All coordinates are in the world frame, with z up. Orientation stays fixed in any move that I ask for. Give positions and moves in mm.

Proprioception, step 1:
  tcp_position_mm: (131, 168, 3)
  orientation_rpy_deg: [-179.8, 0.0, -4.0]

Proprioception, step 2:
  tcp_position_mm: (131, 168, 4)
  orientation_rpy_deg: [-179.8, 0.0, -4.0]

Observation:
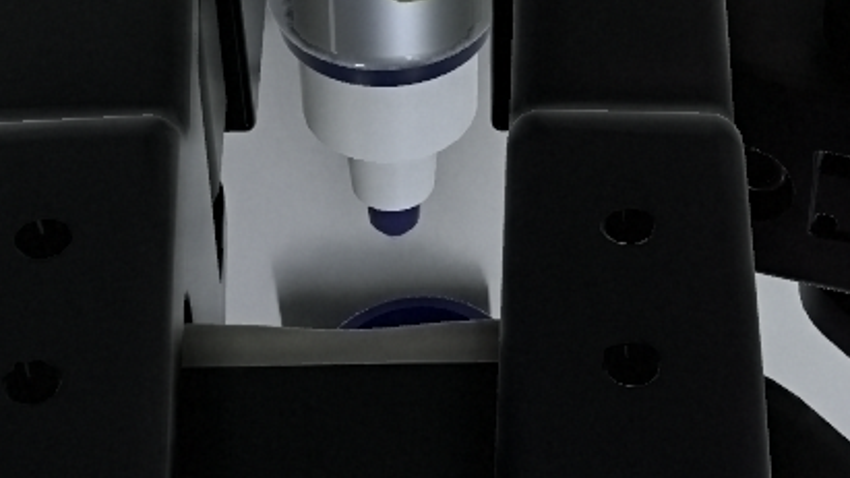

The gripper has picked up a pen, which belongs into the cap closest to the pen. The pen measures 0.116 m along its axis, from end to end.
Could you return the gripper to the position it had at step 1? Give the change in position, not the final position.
(0, 0, -1)
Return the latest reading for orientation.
[-179.8, 0.0, -4.0]
